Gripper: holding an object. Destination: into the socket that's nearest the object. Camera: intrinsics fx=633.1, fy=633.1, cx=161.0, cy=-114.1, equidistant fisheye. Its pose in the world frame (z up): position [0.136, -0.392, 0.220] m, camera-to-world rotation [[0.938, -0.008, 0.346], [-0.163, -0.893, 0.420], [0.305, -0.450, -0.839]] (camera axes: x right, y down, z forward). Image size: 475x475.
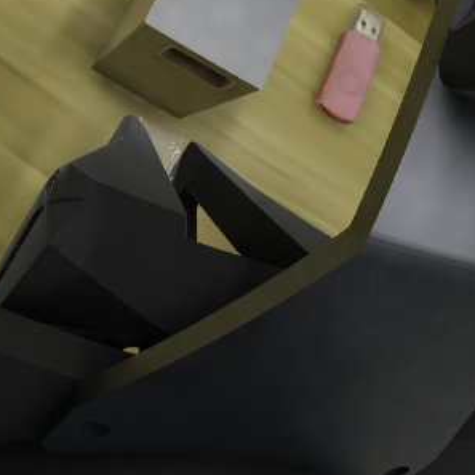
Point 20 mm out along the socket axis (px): [166, 130]
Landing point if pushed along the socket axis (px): [190, 63]

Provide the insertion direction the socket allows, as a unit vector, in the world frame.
[0.60, 0.80, 0.00]
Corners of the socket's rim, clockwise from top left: [159, 55], [172, 46], [235, 82], [219, 89]
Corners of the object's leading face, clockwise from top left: [125, 118], [137, 114], [190, 139], [177, 141]

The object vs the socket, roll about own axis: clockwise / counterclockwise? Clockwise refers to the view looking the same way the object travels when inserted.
Clockwise
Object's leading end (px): [157, 128]
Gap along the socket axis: 21 mm
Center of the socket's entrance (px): [196, 68]
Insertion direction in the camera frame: [0.43, -0.72, 0.54]

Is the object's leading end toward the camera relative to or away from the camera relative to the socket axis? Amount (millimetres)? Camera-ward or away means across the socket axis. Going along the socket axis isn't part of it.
2 mm toward

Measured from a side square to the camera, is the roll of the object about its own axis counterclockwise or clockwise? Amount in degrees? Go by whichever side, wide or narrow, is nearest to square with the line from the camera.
23° clockwise

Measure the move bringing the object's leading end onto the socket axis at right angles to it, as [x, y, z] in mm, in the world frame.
[2.0, -1.5, -1.2]
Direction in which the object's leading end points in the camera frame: [0.31, -0.75, 0.58]
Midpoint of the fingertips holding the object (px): [153, 147]

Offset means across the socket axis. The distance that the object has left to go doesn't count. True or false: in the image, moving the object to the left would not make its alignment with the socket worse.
False

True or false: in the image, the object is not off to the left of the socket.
False

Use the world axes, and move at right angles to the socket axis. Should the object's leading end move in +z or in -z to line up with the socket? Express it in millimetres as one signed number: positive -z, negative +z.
1
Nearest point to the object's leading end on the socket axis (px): [164, 133]

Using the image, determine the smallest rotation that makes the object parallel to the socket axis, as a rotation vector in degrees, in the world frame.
[3, -2, -7]

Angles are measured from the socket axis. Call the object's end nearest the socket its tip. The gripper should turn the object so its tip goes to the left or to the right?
So the tip goes to the right.

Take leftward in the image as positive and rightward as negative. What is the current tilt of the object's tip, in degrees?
7°
